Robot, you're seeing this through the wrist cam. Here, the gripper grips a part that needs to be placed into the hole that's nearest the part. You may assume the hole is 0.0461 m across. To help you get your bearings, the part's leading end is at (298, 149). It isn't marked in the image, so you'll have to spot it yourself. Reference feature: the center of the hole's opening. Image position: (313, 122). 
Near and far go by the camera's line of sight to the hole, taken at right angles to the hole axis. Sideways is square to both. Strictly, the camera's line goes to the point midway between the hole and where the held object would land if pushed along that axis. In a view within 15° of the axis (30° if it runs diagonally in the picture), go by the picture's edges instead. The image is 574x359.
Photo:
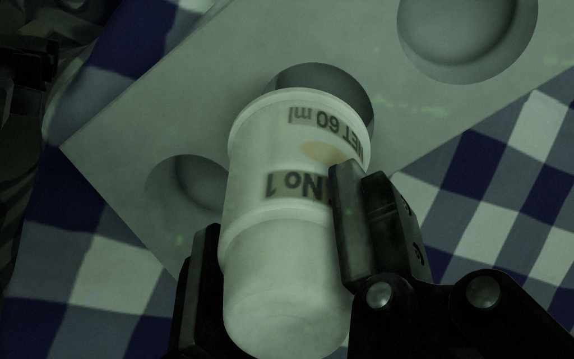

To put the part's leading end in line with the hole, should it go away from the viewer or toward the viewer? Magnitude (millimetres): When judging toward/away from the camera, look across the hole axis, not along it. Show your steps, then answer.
Leading end at (298, 149), hole at (313, 122)
Gap along the axis ≈ 37.8 mm
Pushed straight in, it lands at (314, 115)
Its miss has a component of 6.5 px toward the viewer
Scale that way ≈ 2.48 px/mm
Offset = 6.5 / 2.48 = 2.6 mm
Final answer: 2.6 mm away
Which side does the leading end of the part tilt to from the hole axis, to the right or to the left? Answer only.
Left
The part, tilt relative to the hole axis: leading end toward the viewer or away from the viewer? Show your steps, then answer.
Leading end at (298, 149)
50 mm back along its center line: (290, 263)
If it were straight, that would be at (264, 221)
The difference has a component of 31.5 px away from the viewer
At about 3.51 px/mm, that's 31.5 / 3.51 = 9.0 mm
Its tail end leans asin(9.0 / 50) = 10° that way, so its leading end points toward the viewer
Final answer: Toward
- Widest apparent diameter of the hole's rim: 119 px
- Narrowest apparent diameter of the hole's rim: 113 px
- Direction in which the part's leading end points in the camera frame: [0.06, -0.61, 0.79]
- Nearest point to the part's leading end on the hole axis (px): (297, 157)
